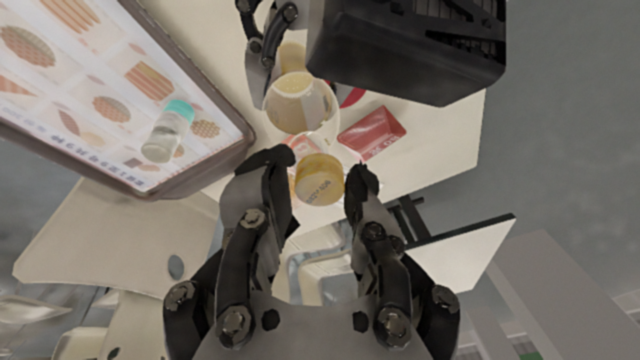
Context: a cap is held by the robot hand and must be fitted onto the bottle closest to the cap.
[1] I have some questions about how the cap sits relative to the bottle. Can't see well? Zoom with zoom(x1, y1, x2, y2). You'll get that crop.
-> zoom(280, 100, 380, 200)
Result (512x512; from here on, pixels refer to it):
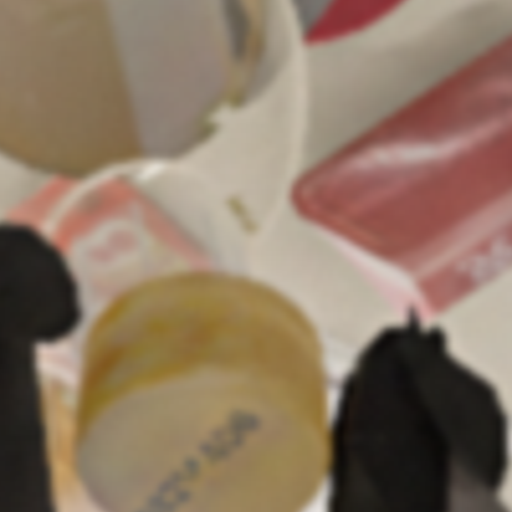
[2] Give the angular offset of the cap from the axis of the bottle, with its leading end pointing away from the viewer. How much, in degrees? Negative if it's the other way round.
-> +3
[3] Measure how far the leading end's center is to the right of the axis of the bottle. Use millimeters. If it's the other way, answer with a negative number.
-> +3
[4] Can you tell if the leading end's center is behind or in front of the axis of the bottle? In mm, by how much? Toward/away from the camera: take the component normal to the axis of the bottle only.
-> Behind, 1 mm
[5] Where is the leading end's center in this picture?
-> (202, 364)
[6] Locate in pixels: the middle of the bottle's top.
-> (168, 338)
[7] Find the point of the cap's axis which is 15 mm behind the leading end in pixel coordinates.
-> (202, 456)
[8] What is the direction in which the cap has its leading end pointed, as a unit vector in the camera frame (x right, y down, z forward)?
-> [0.00, -0.71, 0.71]
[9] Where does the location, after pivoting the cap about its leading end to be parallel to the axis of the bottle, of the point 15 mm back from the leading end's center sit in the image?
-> (224, 458)
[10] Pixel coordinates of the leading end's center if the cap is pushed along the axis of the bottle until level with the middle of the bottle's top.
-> (197, 339)
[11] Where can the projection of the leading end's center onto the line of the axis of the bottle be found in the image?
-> (173, 364)
